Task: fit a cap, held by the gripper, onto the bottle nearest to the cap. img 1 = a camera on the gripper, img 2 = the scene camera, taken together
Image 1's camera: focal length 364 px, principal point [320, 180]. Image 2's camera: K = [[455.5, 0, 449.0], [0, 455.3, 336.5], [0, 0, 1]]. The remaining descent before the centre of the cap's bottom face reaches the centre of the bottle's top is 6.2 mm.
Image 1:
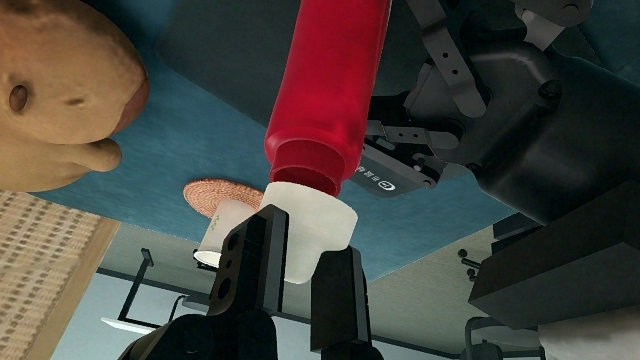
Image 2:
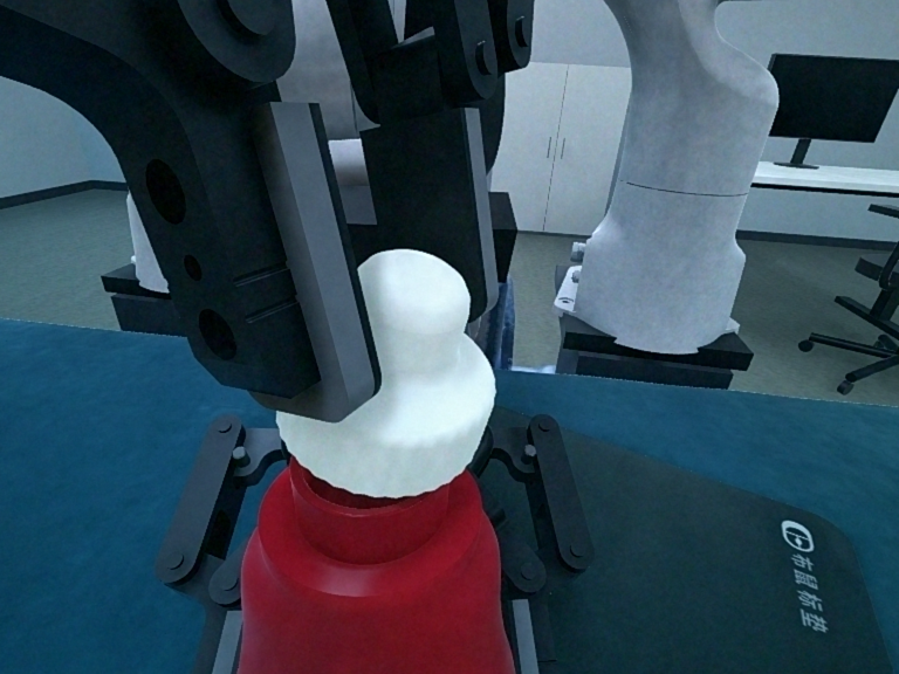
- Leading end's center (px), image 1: [312, 202]
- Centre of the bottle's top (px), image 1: [304, 185]
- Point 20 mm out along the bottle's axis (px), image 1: [294, 229]
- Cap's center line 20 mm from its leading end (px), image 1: [295, 249]
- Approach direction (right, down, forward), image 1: [0.18, -0.85, 0.50]
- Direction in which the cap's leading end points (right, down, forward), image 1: [0.33, -0.89, 0.32]
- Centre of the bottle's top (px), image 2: [372, 452]
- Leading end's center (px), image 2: [382, 411]
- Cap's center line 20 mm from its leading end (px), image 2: [403, 327]
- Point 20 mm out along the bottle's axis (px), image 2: [369, 362]
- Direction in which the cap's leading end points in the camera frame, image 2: [-0.26, 0.79, 0.55]
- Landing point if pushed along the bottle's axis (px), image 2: [383, 436]
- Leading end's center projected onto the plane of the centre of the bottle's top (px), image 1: [315, 189]
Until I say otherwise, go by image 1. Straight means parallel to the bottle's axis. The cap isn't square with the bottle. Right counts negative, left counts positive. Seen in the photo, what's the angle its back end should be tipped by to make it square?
-8°
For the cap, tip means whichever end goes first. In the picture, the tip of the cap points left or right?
right
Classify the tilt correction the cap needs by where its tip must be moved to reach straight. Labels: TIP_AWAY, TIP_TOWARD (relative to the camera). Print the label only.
TIP_AWAY
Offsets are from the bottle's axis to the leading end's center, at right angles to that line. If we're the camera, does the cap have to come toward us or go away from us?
toward us
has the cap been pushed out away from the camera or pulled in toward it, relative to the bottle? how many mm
pushed out away from the camera, 1.8 mm
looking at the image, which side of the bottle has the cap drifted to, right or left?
right
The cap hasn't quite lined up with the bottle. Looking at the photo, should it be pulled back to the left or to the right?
It should be pulled back to the left.
